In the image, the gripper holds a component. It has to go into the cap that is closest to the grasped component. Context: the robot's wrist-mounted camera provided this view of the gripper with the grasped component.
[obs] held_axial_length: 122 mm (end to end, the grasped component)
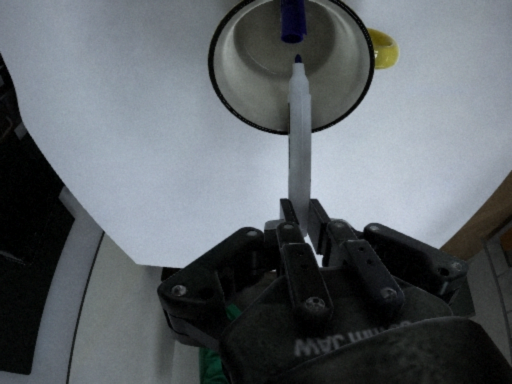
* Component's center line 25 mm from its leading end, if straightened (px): (298, 88)
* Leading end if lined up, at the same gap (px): (292, 57)
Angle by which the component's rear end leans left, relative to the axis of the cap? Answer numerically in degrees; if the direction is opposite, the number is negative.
-0.9
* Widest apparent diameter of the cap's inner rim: 19 px
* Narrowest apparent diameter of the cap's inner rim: 9 px
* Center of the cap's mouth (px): (291, 38)
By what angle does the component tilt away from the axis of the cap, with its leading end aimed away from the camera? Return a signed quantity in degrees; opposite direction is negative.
-6.7
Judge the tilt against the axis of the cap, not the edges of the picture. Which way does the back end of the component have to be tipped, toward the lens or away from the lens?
Toward the lens
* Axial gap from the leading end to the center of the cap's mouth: 15.6 mm
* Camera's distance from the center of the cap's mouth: 18.6 cm
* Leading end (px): (297, 54)
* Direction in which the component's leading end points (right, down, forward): [-0.01, -0.98, -0.19]
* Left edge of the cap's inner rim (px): (282, 38)
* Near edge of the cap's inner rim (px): (291, 34)
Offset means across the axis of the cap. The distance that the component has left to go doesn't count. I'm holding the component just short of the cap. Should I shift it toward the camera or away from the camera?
I should shift it away from the camera.
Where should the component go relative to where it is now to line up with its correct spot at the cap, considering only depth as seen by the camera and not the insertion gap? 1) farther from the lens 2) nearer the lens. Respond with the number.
1
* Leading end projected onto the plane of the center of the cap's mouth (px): (297, 34)
